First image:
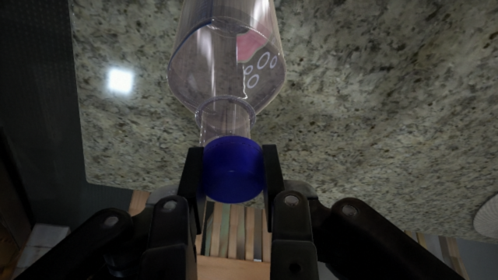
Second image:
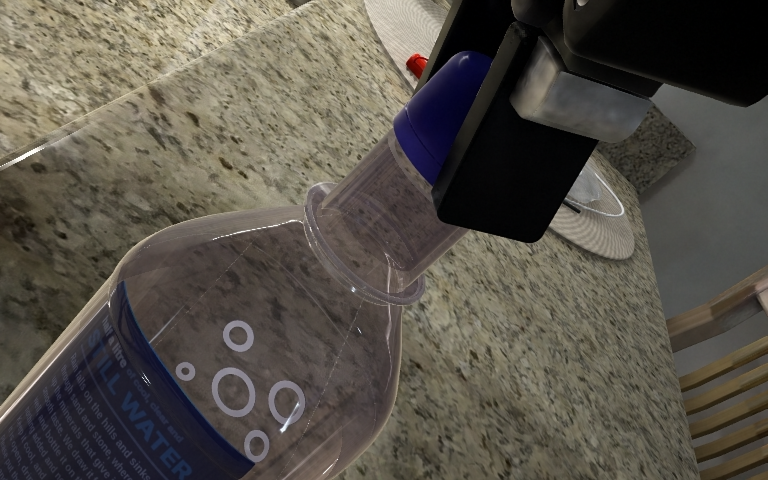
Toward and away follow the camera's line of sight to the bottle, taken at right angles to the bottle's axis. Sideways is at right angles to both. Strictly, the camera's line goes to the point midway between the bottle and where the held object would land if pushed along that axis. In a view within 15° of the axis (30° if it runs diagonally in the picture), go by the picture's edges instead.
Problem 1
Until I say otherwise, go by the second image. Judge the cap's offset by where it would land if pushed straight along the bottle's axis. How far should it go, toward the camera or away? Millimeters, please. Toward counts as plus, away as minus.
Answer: +4.6 mm
